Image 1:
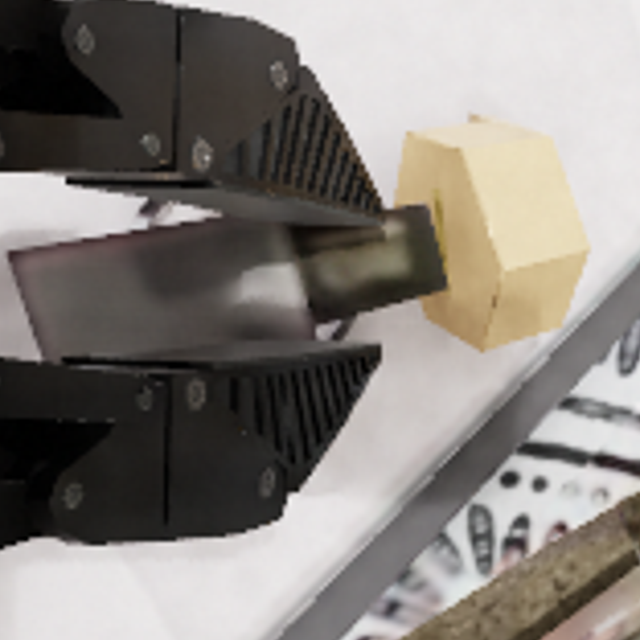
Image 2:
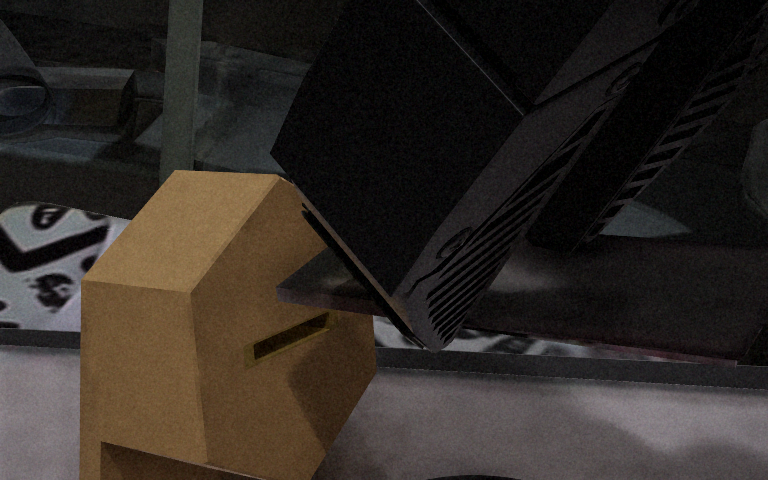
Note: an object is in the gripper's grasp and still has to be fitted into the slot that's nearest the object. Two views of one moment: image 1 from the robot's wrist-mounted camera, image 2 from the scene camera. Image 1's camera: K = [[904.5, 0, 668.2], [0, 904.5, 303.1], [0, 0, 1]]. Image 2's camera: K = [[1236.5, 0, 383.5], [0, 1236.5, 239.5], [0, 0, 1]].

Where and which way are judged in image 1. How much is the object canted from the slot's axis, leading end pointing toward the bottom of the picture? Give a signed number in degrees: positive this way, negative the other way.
-0.3
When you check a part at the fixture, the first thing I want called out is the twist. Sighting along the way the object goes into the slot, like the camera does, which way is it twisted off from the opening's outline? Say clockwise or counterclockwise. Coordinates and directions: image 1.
counterclockwise
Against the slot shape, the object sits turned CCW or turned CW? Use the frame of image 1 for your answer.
CCW
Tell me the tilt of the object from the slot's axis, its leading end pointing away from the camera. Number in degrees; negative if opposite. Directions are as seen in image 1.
0.5
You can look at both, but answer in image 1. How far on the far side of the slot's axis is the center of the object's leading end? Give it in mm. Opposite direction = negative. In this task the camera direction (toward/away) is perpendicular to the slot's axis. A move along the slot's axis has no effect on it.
-15.9
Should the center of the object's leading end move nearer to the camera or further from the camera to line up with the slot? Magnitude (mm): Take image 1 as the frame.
15.9 mm further
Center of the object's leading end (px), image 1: (439, 245)
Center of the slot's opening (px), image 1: (441, 241)
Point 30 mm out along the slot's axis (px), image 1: (332, 265)
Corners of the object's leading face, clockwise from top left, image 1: (428, 201), (433, 201), (449, 289), (444, 288)
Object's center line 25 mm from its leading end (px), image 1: (342, 267)
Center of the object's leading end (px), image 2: (307, 268)
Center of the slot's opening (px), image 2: (293, 336)
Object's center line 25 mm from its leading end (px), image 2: (422, 277)
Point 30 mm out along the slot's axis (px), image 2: (424, 354)
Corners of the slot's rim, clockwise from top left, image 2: (253, 344), (328, 311), (330, 329), (255, 363)
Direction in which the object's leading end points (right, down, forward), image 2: [-0.83, -0.05, 0.56]
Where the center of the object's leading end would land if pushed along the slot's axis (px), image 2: (272, 264)
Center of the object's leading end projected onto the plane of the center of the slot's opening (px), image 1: (468, 239)
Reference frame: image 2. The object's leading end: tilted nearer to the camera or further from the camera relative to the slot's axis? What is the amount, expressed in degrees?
0.0 degrees
